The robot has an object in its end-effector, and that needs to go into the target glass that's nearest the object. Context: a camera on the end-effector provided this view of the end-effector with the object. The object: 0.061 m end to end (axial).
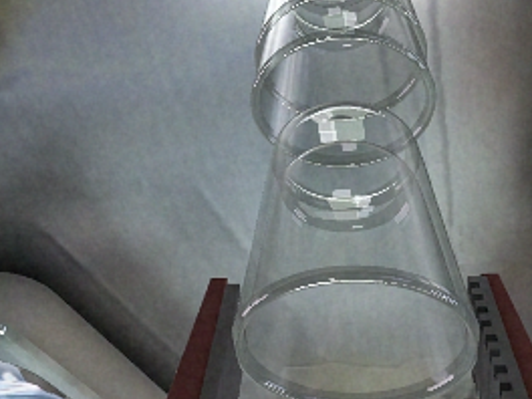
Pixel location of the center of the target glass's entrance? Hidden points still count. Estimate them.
[342, 108]
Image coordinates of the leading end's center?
[344, 154]
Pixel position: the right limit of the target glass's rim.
[429, 104]
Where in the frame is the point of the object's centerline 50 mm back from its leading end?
[353, 310]
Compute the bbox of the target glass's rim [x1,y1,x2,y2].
[258, 41, 429, 164]
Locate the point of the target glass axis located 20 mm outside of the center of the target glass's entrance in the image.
[344, 162]
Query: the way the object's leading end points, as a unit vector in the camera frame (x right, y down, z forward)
[0.05, -0.64, 0.77]
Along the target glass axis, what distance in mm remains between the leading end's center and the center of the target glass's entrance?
10.1 mm
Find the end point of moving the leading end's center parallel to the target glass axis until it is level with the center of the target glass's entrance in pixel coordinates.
[343, 128]
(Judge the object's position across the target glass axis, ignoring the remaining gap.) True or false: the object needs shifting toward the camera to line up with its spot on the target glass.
True
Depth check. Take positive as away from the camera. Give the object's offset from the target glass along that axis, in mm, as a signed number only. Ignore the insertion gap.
+7.9
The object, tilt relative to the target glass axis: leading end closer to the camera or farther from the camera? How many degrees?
Farther, 5 degrees
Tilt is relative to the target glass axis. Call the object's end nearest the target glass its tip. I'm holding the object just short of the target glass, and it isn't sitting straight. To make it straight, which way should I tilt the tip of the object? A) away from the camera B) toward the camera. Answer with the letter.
B
